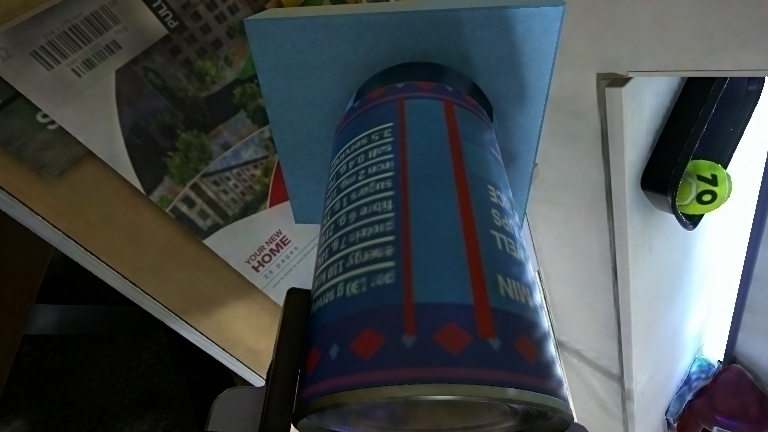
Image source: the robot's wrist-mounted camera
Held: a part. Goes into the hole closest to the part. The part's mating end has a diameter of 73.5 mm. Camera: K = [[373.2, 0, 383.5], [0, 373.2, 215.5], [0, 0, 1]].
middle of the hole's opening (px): (417, 142)
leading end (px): (412, 151)
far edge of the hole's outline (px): (407, 205)
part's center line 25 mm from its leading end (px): (415, 192)
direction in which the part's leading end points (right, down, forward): [0.01, -0.78, 0.62]
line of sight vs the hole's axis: 26 degrees
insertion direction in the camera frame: [0.14, -0.59, 0.79]
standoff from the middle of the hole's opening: 17.5 mm
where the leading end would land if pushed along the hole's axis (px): (415, 135)

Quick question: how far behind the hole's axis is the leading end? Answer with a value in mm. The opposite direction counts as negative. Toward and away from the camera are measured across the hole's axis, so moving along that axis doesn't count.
-3.4

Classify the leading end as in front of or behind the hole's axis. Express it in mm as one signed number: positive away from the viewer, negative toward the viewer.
-3.4

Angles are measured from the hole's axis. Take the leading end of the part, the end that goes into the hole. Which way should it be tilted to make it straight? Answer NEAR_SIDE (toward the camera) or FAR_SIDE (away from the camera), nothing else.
FAR_SIDE

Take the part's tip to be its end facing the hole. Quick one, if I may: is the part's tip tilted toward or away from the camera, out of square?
Toward

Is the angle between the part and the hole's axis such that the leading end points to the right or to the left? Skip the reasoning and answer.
left

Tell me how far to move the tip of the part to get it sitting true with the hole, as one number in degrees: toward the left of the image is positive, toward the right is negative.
-9°
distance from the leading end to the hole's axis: 3.8 mm
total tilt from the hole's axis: 17 degrees
